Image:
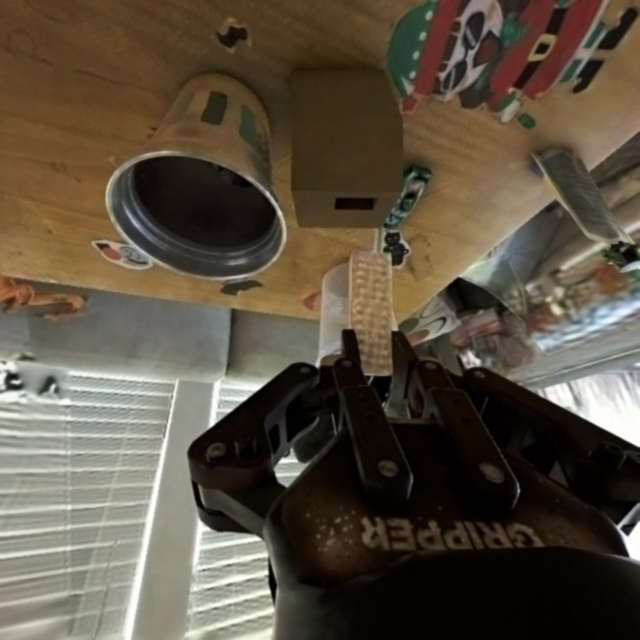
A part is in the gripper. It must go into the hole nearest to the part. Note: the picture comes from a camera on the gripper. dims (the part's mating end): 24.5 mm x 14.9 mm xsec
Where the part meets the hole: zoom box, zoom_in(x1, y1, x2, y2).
zoom_in(260, 150, 520, 410)
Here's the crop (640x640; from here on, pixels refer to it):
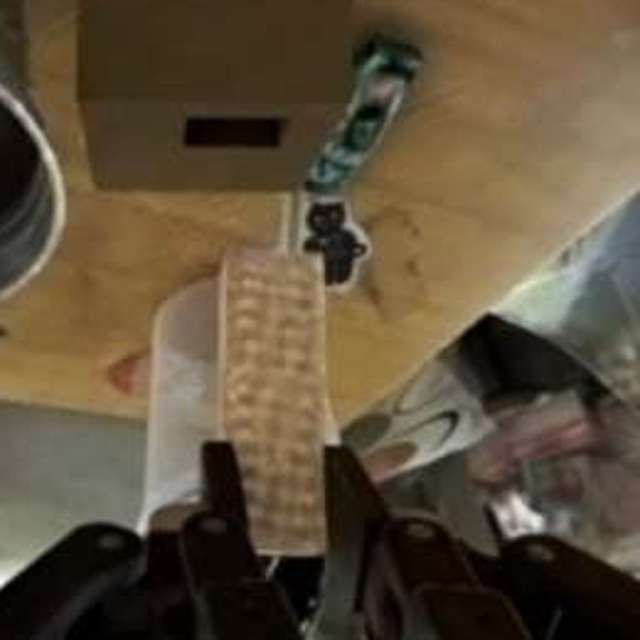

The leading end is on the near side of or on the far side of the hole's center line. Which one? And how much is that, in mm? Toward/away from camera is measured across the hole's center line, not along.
near side, 1.1 mm

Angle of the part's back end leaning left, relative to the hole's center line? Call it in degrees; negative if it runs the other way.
0

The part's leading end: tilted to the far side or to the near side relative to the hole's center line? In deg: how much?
far side, 10°

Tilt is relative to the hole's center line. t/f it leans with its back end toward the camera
true

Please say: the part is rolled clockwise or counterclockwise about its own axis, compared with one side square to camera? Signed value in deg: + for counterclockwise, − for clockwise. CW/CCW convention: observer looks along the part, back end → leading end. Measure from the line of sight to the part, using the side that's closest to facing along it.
-11

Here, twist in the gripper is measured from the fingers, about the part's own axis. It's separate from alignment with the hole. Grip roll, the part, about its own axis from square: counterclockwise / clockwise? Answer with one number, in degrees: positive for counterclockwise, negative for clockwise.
-1
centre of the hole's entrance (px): x=234, y=133
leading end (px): x=269, y=262
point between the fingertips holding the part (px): x=270, y=479
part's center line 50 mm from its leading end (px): x=270, y=450
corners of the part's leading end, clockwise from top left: x=227, y=247, x=323, y=251, x=309, y=276, x=219, y=272
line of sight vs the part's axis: 65°
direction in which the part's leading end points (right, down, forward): [0.04, -0.97, 0.22]

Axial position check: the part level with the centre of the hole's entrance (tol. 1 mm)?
no
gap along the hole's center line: 35.7 mm
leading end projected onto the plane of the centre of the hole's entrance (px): x=269, y=129
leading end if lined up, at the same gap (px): x=234, y=264
